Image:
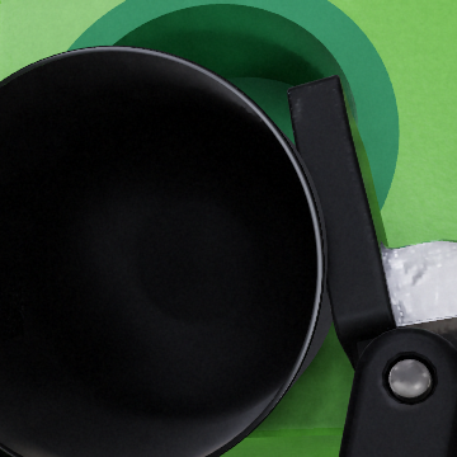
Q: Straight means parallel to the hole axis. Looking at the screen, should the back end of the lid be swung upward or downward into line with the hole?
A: upward

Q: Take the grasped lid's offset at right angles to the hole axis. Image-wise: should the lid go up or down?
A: Up
